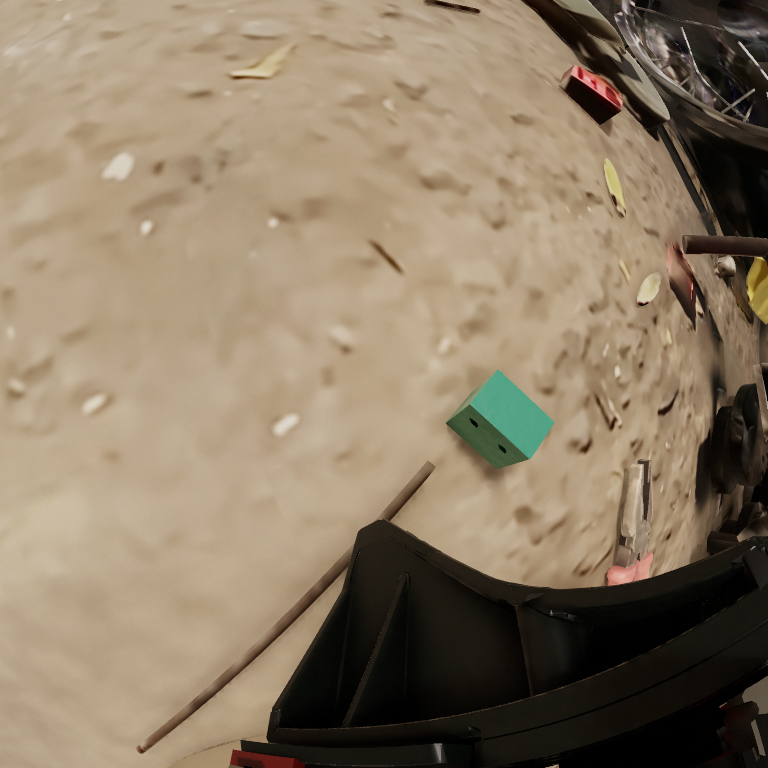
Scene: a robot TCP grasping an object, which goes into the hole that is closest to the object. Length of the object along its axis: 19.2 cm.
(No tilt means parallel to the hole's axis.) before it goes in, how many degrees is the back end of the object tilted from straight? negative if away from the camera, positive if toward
-5°
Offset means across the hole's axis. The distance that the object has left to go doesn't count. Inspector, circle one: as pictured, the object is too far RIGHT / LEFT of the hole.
Left
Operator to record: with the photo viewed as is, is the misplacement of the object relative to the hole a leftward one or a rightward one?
Leftward
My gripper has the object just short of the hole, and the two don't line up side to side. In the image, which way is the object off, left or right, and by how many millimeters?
Left, 1.7 mm
